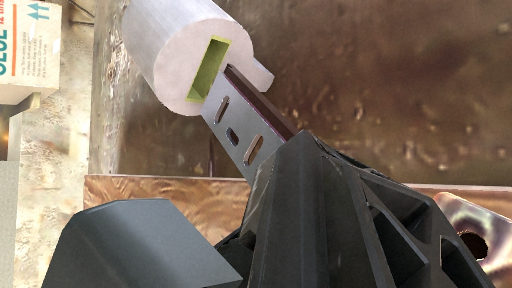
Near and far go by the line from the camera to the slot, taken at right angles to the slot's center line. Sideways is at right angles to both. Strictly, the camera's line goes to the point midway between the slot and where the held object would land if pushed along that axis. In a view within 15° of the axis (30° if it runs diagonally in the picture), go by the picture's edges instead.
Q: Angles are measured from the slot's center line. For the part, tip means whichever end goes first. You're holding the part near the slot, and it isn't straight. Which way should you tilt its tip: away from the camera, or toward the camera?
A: toward
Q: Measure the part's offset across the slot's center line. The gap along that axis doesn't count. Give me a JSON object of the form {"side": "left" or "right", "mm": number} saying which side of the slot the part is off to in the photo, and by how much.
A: {"side": "left", "mm": 2.1}
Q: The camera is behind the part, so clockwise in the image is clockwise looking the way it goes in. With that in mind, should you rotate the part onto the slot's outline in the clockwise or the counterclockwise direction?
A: Rotate it in the counterclockwise direction.
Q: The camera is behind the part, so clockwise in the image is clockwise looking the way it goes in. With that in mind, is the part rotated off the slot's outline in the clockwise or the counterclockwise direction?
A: It's rotated off in the clockwise direction.
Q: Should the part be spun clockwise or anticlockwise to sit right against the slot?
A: anticlockwise
